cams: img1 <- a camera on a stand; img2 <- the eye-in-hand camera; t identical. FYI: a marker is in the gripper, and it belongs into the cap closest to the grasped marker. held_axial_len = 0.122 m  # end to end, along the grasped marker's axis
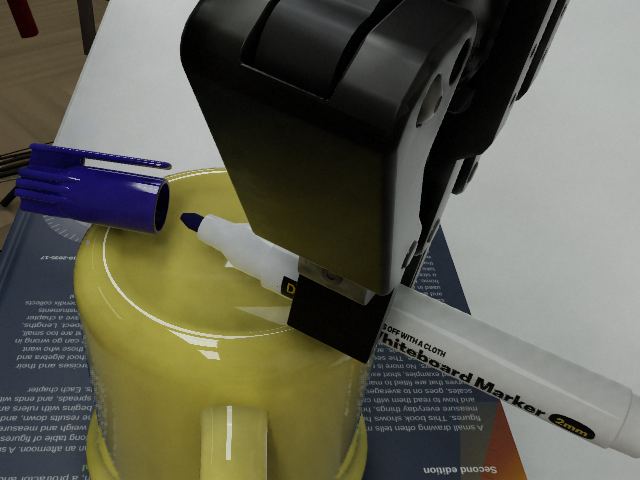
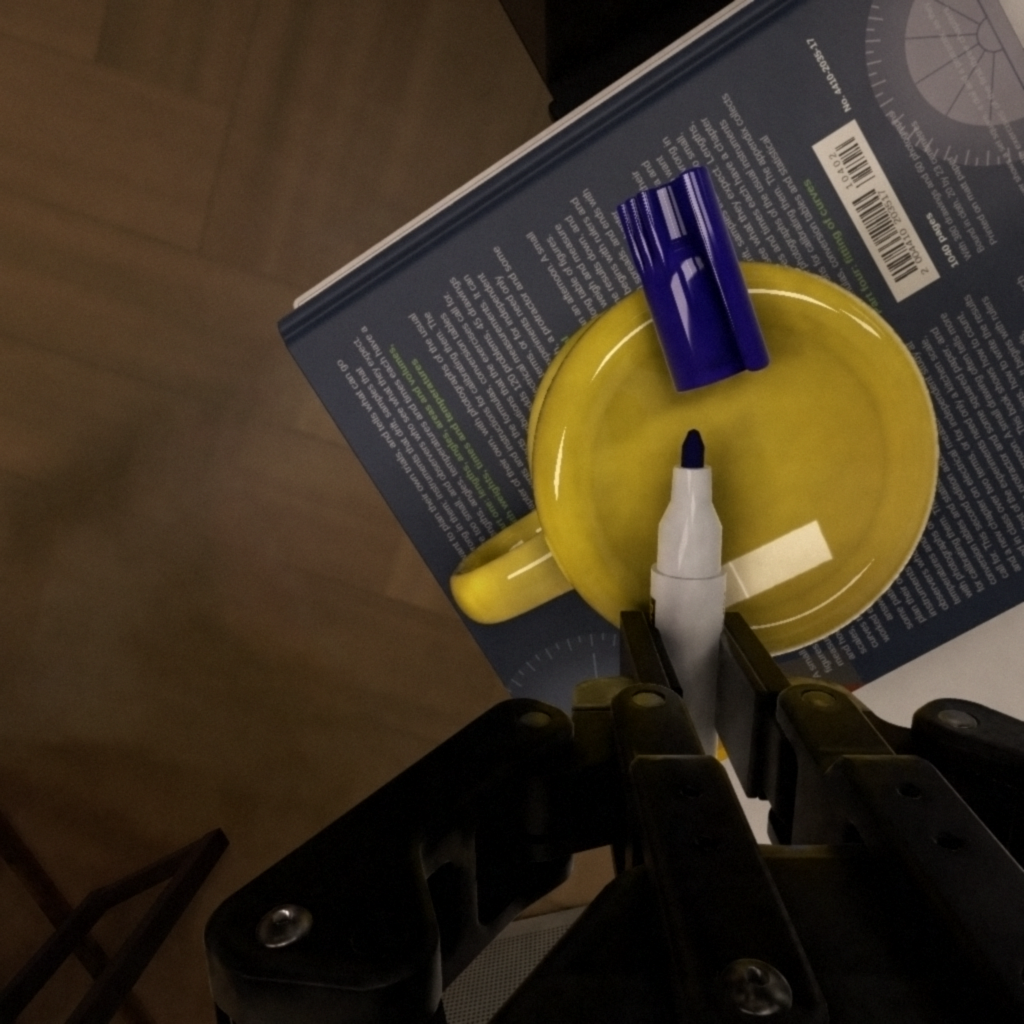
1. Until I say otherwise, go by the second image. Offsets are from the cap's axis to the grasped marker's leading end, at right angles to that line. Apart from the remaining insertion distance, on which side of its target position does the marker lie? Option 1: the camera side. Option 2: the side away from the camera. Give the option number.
1
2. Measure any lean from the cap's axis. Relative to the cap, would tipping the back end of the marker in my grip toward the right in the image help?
Yes
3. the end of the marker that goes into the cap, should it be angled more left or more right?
left
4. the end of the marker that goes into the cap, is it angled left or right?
right
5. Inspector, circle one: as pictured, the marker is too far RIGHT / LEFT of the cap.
Left
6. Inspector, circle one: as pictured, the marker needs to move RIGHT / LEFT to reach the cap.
Right
